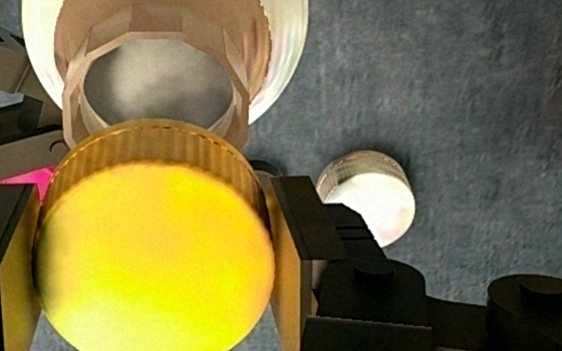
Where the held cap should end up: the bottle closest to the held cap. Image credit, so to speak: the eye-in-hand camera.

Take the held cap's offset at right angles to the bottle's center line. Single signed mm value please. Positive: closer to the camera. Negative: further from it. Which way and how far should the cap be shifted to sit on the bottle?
15.1
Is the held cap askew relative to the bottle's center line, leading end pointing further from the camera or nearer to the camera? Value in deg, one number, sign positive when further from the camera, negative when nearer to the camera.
+5
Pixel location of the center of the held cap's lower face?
[154, 221]
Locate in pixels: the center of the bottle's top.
[156, 117]
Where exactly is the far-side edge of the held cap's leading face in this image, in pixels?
[150, 317]
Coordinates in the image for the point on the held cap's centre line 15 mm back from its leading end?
[153, 268]
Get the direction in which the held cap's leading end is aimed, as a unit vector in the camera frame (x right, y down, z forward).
[0.01, -0.35, 0.94]
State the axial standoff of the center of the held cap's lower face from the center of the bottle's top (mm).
9.9 mm
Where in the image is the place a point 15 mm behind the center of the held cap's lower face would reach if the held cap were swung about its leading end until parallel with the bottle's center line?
[152, 275]
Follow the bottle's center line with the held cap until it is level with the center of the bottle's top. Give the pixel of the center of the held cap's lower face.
[155, 190]
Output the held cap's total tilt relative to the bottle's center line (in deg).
5°
